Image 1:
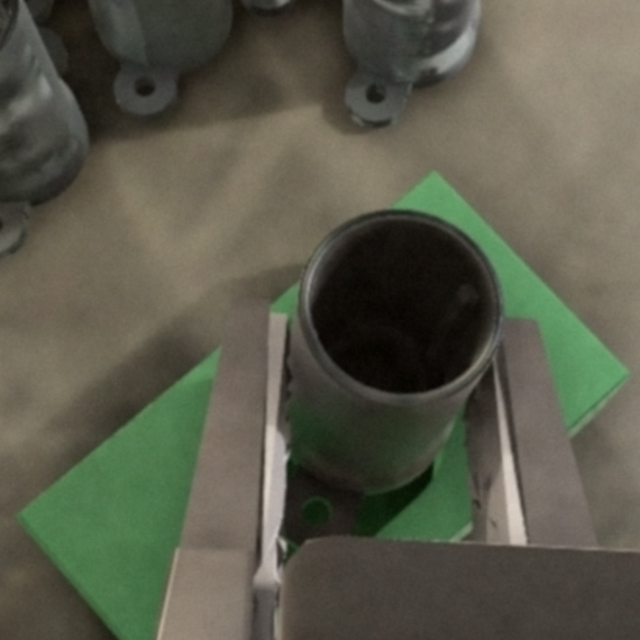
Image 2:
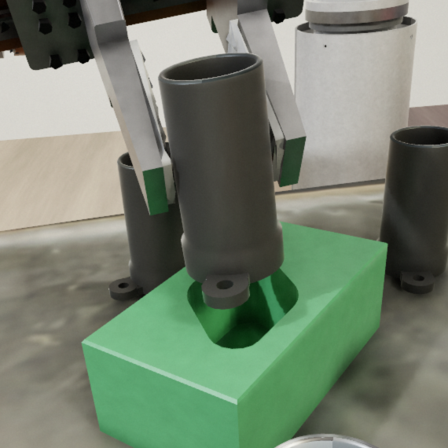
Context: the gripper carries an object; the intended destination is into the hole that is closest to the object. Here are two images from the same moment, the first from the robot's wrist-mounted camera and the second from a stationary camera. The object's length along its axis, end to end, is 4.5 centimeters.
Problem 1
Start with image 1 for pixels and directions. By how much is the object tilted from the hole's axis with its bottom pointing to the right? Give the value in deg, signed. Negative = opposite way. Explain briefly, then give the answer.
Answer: Bottom at (362, 407)
30 mm back along its center line: (386, 345)
If it were straight, that would be at (366, 346)
The difference has a component of 20.3 px to the right
At about 8.89 px/mm, that's 20.3 / 8.89 = 2.3 mm
Its tail end leans asin(2.3 / 30) = 4° that way, so its bottom points to the left
So: -4
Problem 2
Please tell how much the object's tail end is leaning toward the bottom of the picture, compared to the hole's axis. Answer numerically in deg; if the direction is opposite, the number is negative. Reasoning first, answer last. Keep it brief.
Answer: Bottom at (362, 407)
30 mm back along its center line: (386, 345)
If it were straight, that would be at (366, 346)
The difference has a component of 2.4 px toward the top of the picture
At about 8.55 px/mm, that's 2.4 / 8.55 = 0.3 mm
Its tail end leans asin(0.3 / 30) = 1° that way, so its bottom points toward the bottom of the picture
So: -1
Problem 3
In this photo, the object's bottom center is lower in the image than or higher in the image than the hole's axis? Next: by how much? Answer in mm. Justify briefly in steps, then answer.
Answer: Bottom at (362, 407), hole at (349, 424)
Gap along the axis ≈ 9.7 mm
Pushed straight in, it lands at (361, 423)
Its miss has a component of 1.6 px toward the top of the picture
Scale that way ≈ 6.9 px/mm
Offset = 1.6 / 6.9 = 0.2 mm
So: Higher, 0.2 mm
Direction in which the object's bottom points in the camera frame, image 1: [-0.15, 0.27, 0.95]
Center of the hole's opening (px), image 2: (241, 293)
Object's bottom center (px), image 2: (234, 260)
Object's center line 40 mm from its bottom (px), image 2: (212, 90)
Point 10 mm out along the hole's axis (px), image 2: (240, 257)
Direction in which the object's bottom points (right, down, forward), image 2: [0.16, 0.82, 0.55]
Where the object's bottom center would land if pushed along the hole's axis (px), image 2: (236, 294)
